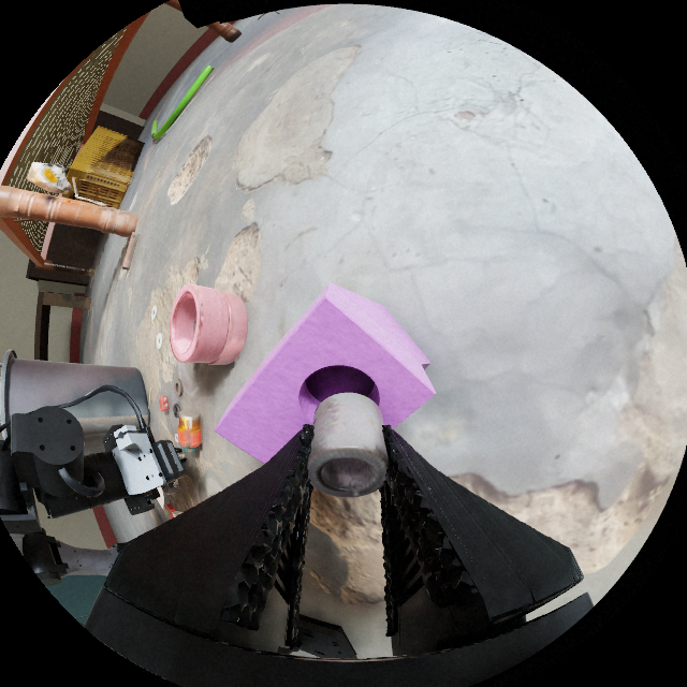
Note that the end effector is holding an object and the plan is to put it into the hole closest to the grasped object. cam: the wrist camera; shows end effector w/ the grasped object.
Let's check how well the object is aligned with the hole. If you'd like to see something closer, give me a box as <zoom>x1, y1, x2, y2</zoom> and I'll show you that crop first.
<zoom>220, 330, 420, 530</zoom>
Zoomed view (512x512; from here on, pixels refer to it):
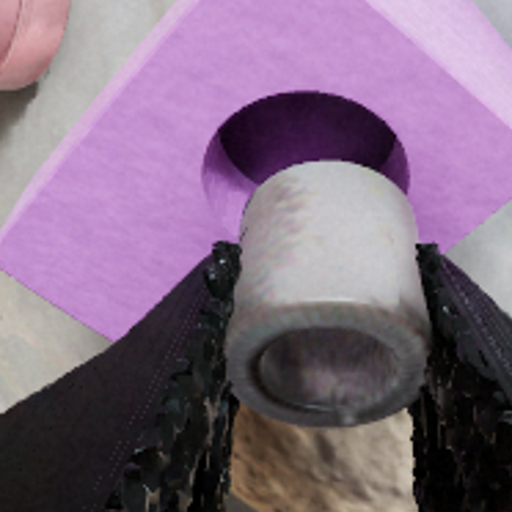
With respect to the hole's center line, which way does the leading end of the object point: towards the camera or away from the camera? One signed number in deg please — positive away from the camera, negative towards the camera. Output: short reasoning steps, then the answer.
If it were straight, the object would be seen about 39° from end-on
It's seen about 40° from end-on
Its tail end leans 40 - 39 = 1° away from the camera, so its leading end points towards the camera
Answer: -1
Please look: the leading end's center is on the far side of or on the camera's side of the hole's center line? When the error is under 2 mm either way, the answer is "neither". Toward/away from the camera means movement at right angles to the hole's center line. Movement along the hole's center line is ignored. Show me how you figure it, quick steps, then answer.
Leading end at (328, 229), hole at (305, 182)
Gap along the axis ≈ 1.1 mm
Pushed straight in, it lands at (327, 225)
Its miss has a component of 42.1 px away from the camera
Scale that way ≈ 5.04 px/mm
Offset = 42.1 / 5.04 = 8.4 mm
Answer: far side
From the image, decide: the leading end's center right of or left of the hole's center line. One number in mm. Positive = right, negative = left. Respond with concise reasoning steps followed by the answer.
Leading end at (328, 229), hole at (305, 182)
Gap along the axis ≈ 1.1 mm
Pushed straight in, it lands at (327, 225)
Its miss has a component of 23.2 px right
Scale that way ≈ 6.4 px/mm
Offset = 23.2 / 6.4 = 3.6 mm
Answer: 3.6
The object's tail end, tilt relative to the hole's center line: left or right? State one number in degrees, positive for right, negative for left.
0
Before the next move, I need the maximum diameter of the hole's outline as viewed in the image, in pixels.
207 px
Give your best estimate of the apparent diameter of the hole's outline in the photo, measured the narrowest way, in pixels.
168 px
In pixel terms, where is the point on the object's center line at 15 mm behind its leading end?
(328, 295)
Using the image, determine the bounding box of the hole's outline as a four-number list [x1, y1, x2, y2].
[201, 91, 409, 259]
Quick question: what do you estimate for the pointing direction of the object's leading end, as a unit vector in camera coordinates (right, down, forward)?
[0.01, -0.40, 0.92]
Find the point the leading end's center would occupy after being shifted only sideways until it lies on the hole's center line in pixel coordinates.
(305, 186)
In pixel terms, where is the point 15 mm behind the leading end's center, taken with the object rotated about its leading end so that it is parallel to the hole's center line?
(328, 294)
